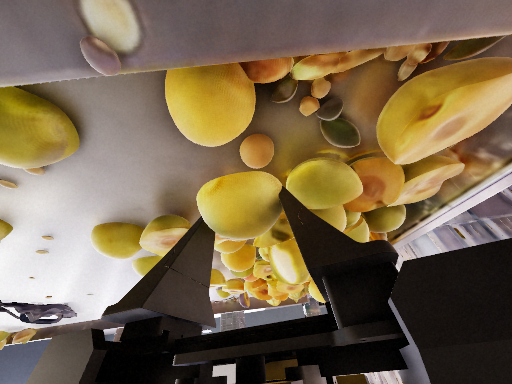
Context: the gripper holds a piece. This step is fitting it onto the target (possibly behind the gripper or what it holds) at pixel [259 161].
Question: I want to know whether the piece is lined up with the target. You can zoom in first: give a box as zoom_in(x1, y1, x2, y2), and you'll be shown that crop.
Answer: zoom_in(180, 120, 310, 250)
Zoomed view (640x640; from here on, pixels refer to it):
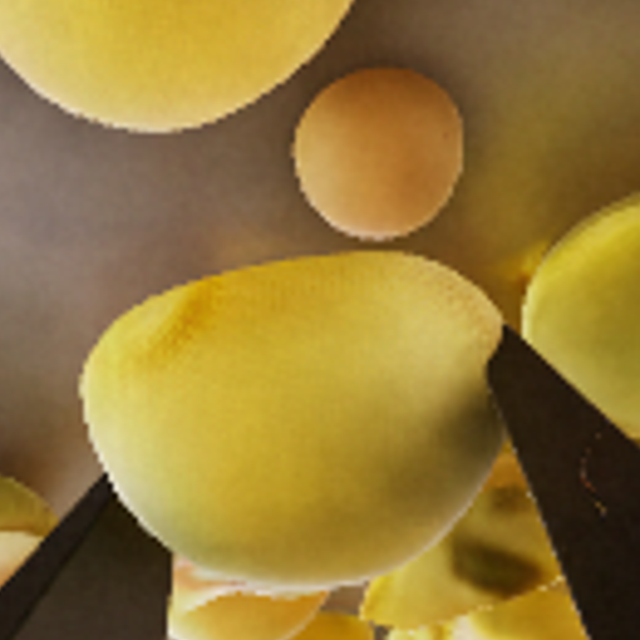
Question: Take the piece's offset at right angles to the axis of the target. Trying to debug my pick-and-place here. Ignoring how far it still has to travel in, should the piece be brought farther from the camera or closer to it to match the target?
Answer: Closer
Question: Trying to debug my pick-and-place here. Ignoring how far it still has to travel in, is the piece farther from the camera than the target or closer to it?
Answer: Farther
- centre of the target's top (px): (389, 202)
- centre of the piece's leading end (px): (300, 382)
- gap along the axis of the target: 30.7 mm
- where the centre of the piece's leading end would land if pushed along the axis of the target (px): (287, 239)
